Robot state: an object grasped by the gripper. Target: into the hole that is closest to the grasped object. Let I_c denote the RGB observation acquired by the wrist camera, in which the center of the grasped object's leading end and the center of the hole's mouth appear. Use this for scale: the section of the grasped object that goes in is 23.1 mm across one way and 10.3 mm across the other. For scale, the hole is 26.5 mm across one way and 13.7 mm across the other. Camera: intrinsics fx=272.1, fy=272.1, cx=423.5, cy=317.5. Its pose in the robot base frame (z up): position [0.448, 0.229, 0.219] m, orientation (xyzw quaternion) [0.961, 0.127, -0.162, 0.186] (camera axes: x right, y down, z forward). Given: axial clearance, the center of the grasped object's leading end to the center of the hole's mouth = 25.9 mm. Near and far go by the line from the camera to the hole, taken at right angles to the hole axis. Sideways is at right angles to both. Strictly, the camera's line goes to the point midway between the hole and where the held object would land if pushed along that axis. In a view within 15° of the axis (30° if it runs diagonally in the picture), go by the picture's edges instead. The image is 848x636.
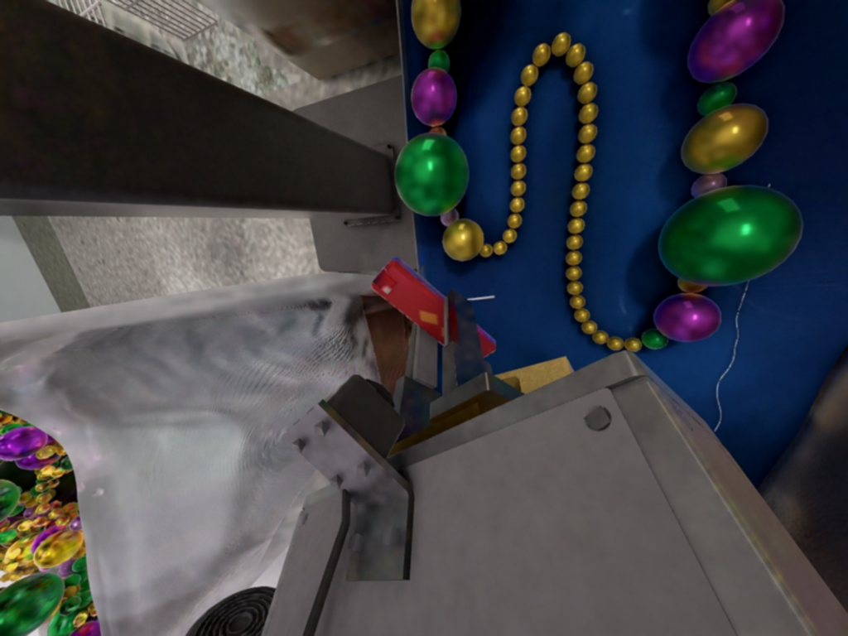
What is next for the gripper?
Tilt the object's rear end 8° right and 18° toward the camera, pivoting on its leading end. Turn it 3° clockwise, as seen from its rear end. Move the object 6.7 mm left and 8.6 mm toward the camera. Then guide it straight in.

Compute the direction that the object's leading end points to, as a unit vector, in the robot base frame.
[0.80, -0.52, -0.31]

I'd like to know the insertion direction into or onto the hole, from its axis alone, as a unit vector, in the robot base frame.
[0.56, -0.65, -0.51]
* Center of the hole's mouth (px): (500, 389)
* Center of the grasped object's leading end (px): (483, 354)
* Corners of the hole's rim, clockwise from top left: (481, 384), (518, 375), (522, 394), (482, 403)
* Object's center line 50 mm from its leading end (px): (423, 304)
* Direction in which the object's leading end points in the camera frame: [0.75, 0.61, 0.27]
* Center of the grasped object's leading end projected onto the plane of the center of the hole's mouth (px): (500, 374)
